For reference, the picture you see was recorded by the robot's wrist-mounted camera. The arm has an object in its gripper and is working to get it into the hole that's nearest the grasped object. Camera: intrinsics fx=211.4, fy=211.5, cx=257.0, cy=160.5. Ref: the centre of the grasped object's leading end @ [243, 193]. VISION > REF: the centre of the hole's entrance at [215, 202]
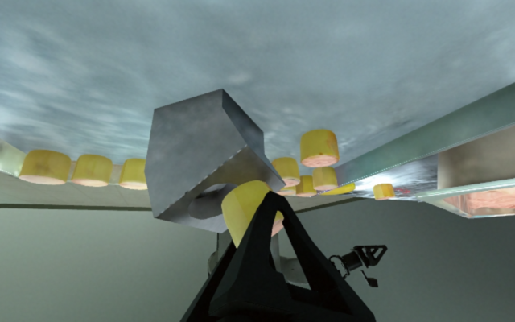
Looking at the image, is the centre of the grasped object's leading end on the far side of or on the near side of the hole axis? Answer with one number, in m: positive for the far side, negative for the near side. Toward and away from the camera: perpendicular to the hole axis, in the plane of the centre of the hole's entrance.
-0.001
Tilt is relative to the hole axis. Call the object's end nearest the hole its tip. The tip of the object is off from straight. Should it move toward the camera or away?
away
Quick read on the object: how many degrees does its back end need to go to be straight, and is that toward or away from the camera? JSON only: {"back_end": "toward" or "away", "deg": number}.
{"back_end": "toward", "deg": 7}
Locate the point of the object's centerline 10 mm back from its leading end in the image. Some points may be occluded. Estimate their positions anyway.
[249, 205]
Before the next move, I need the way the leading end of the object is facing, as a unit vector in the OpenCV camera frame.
[-0.45, -0.76, 0.48]
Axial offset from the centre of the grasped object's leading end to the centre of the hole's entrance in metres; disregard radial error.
0.004 m
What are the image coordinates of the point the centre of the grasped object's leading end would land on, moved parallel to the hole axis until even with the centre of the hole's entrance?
[240, 188]
